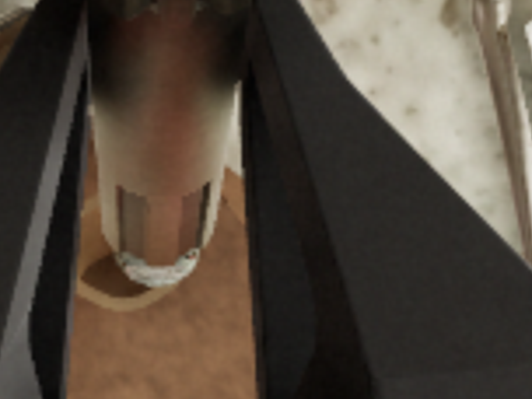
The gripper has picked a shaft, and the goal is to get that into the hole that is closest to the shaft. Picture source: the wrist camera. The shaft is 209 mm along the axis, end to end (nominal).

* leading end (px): [156, 248]
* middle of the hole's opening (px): [122, 247]
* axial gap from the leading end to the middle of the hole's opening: 9.7 mm
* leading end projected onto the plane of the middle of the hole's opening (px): [155, 265]

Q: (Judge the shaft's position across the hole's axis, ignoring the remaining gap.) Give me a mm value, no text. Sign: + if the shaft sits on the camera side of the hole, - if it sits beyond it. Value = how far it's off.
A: 4.0

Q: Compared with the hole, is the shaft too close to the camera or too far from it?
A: Too close

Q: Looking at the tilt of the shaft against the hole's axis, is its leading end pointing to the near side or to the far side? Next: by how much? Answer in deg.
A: near side, 1 degree

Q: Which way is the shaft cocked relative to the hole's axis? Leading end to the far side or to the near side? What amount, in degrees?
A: near side, 1 degree

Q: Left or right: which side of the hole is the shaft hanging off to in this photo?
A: right

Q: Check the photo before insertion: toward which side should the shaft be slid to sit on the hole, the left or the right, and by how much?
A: The left, 6.7 mm
